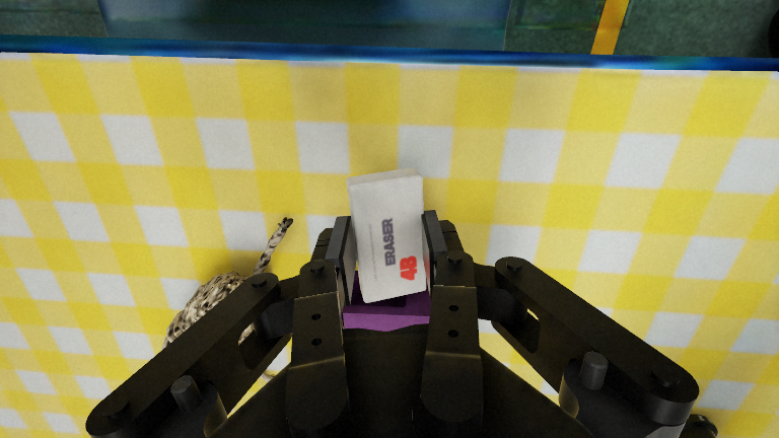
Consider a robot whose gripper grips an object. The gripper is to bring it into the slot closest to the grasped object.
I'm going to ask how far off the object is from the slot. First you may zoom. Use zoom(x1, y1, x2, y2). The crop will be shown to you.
zoom(280, 170, 510, 400)
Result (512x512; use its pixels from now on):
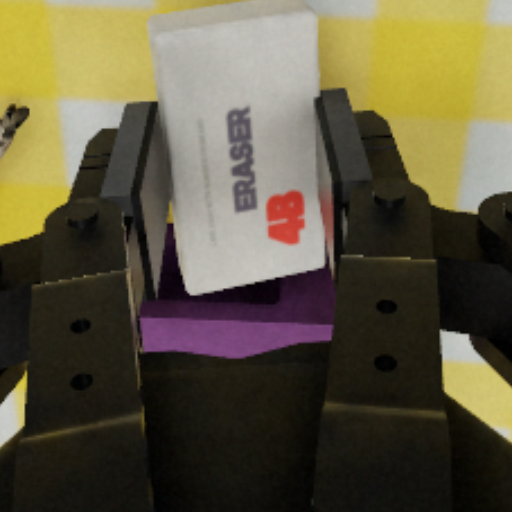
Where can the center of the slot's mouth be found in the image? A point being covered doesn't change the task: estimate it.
[210, 273]
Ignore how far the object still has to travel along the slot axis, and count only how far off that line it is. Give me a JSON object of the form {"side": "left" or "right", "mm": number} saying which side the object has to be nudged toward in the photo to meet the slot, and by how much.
{"side": "left", "mm": 9}
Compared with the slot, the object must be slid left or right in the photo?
Left
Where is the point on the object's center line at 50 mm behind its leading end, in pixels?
[234, 57]
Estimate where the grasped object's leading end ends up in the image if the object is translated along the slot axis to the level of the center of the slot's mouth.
[253, 279]
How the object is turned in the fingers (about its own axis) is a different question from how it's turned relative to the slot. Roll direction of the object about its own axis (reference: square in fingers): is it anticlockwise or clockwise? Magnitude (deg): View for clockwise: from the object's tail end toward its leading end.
Anticlockwise, 13.2 deg
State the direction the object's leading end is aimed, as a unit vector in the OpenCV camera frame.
[0.07, 0.89, 0.44]
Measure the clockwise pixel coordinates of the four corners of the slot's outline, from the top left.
[144, 244], [282, 249], [279, 304], [135, 299]
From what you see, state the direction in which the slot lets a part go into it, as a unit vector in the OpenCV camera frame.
[0.05, 0.66, 0.75]
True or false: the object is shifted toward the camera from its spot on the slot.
True
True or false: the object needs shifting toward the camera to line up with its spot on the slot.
False
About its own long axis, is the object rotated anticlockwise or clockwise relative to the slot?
Anticlockwise
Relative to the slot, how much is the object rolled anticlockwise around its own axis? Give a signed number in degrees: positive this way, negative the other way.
19.3
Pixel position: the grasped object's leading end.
[251, 267]
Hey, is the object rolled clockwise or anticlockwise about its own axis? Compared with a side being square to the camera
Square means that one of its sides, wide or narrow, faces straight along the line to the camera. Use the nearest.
Anticlockwise
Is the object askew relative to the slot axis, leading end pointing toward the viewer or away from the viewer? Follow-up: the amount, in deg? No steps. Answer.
Toward, 22.2 deg
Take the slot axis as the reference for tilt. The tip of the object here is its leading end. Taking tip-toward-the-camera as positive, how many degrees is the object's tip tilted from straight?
22.2 degrees
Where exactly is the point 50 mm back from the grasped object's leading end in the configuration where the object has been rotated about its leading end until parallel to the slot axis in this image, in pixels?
[238, 119]
